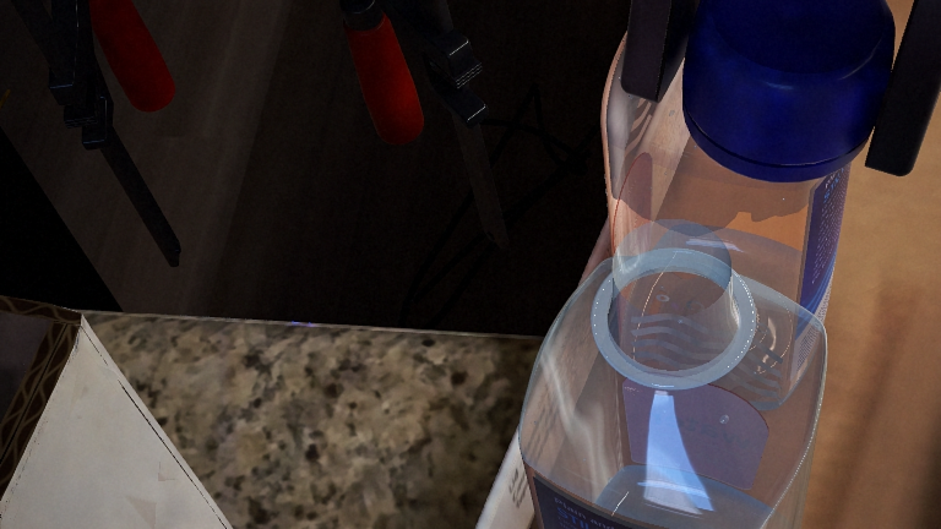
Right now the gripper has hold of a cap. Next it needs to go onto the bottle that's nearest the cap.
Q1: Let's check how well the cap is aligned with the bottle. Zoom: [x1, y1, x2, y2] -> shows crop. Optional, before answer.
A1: [421, 0, 941, 520]
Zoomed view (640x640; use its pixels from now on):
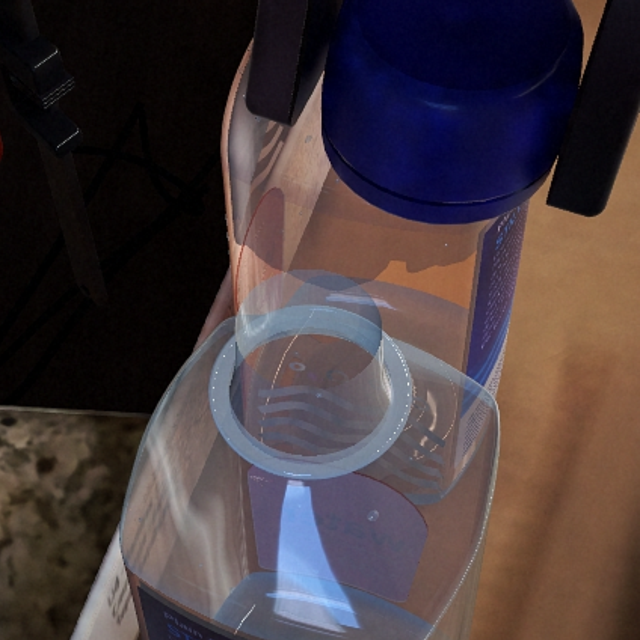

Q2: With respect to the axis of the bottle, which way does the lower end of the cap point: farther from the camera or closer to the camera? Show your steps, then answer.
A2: Lower end at [436, 140]
20 mm back along its center line: [460, 28]
If it were straight, that would be at [445, 35]
The difference has a component of 7.6 px farther from the camera
At about 6.08 px/mm, that's 7.6 / 6.08 = 1.2 mm
Its back end leans asin(1.2 / 20) = 3° that way, so its lower end points closer to the camera
Final answer: closer

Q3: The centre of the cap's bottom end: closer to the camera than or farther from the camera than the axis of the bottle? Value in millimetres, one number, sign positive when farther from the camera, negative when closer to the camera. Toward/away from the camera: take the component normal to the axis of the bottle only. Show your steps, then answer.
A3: Lower end at [436, 140], bottle at [308, 327]
Gap along the axis ≈ 46.3 mm
Pushed straight on, it lands at [420, 333]
Its miss has a component of 2.1 px closer to the camera
Scale that way ≈ 5.38 px/mm
Offset = 2.1 / 5.38 = 0.4 mm
Final answer: -0.4

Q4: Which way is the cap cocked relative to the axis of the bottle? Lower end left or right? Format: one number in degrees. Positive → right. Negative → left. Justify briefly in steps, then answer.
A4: Lower end at [436, 140]
20 mm back along its center line: [460, 28]
If it were straight, that would be at [445, 35]
The difference has a component of 14.9 px right
At about 8.46 px/mm, that's 14.9 / 8.46 = 1.8 mm
Its back end leans asin(1.8 / 20) = 5° that way, so its lower end points left
Final answer: -5
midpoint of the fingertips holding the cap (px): [441, 123]
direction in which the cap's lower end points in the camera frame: [0.04, 0.60, 0.80]
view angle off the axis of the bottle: 33°
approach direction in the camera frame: [0.13, 0.55, 0.82]
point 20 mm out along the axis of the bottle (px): [306, 252]
